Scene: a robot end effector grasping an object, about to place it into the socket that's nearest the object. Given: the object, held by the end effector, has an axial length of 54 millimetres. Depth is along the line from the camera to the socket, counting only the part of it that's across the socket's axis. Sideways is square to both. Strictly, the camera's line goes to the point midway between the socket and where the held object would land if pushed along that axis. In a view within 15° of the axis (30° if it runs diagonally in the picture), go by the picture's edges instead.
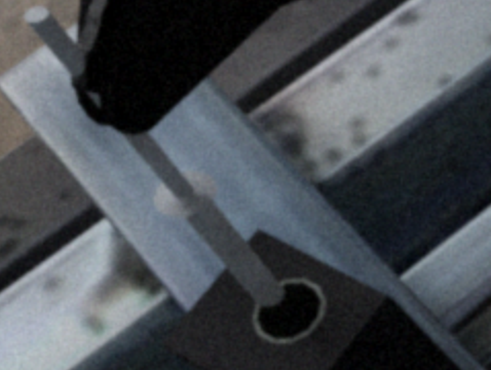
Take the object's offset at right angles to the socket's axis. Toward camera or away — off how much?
4.2 mm away from the camera.

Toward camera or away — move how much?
4.2 mm toward the camera.

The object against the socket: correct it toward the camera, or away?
toward the camera

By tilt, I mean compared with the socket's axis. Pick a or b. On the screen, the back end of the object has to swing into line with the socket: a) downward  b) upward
a

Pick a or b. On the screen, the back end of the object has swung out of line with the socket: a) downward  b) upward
b
